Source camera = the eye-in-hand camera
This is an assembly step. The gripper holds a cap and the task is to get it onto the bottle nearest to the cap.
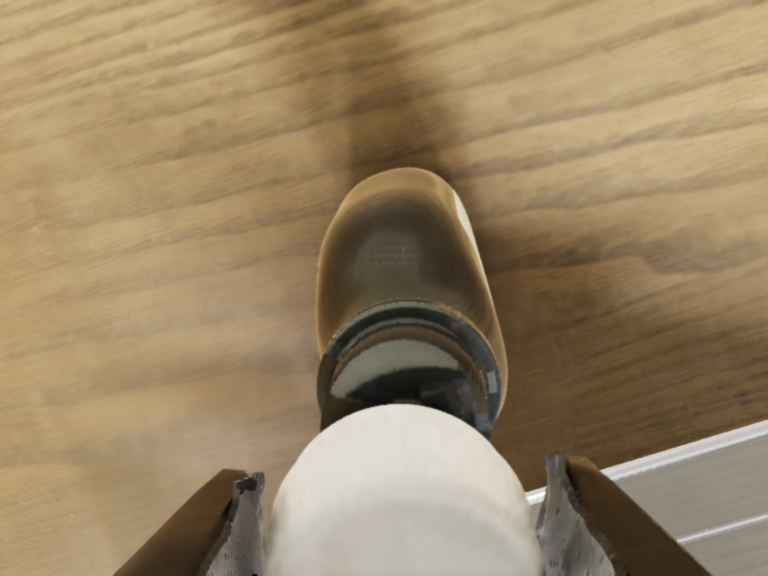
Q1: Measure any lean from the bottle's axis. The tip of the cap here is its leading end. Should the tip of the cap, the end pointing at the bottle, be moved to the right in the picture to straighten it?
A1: Yes
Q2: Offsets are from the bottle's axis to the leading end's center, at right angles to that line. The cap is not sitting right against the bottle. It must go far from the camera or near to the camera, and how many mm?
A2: Near to the camera, by 3.8 mm.
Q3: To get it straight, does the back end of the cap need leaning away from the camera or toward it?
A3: Away from the camera
